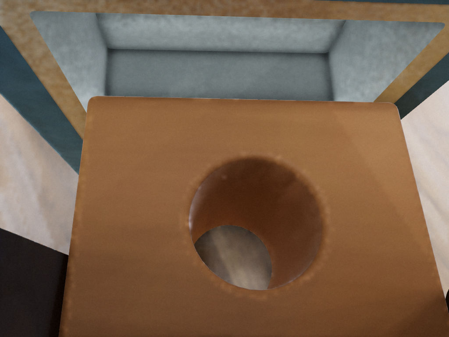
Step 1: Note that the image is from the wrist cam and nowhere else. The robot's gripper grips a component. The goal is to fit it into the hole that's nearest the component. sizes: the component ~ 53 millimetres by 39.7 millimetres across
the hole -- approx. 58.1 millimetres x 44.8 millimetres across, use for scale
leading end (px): [235, 149]
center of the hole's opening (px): [231, 94]
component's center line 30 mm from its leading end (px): [242, 295]
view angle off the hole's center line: 62°
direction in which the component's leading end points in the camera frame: [-0.03, -0.91, 0.41]
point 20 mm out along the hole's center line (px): [235, 197]
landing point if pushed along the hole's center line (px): [234, 120]
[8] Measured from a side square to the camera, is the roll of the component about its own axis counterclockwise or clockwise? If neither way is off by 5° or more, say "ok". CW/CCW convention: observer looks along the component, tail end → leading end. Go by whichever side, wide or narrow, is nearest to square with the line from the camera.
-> clockwise
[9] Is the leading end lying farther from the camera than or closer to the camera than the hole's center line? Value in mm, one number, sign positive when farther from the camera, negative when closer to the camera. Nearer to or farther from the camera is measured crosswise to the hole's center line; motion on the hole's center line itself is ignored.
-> 12
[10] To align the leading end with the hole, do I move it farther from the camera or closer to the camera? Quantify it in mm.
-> closer, 12 mm
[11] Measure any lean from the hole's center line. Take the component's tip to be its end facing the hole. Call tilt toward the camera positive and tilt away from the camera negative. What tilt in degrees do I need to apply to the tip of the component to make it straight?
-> +7°
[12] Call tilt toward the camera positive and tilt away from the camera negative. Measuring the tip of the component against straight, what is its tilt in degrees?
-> -7°
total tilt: 7°
